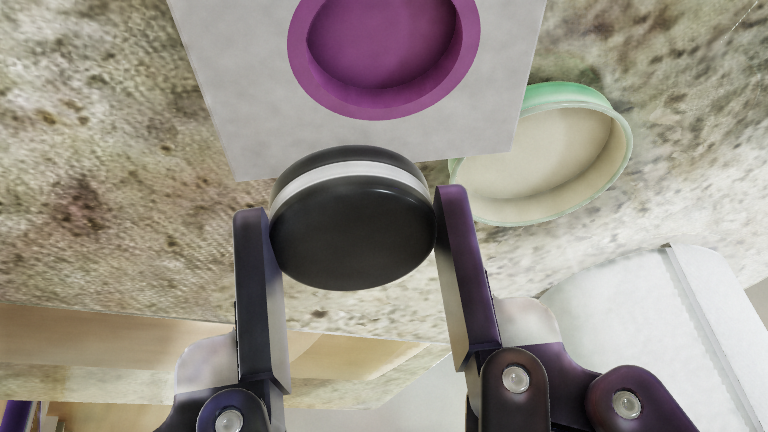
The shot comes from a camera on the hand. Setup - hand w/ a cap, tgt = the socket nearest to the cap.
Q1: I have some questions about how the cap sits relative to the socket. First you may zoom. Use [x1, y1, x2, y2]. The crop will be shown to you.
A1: [150, 0, 510, 360]
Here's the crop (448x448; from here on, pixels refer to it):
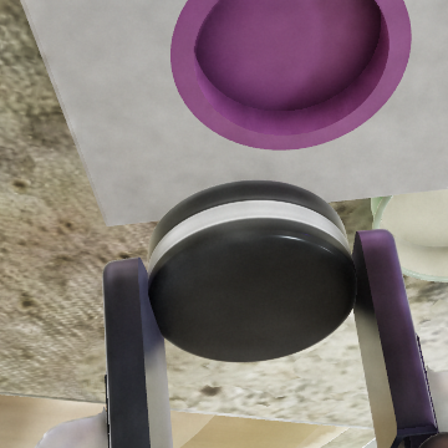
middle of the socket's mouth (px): (292, 60)
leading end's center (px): (248, 252)
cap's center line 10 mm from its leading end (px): (253, 290)
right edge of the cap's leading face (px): (345, 236)
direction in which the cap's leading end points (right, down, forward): [-0.13, -0.76, 0.64]
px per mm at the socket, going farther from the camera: 4.0
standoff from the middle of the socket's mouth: 0.035 m
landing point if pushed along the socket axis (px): (235, 135)
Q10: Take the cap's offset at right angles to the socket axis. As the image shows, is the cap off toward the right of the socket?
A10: No
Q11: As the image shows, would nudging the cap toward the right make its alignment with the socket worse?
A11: No
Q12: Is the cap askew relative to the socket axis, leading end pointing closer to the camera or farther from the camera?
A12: farther
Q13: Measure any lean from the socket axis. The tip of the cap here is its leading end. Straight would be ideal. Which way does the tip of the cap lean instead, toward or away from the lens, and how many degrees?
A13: Away from the lens, 4°
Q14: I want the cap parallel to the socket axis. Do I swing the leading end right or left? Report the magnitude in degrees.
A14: right, 1 degree
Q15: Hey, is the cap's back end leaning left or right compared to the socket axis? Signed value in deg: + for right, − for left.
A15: 1
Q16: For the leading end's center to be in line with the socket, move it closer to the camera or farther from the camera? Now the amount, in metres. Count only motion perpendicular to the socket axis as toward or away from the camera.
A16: closer, 0.018 m
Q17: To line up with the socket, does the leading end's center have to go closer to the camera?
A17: yes
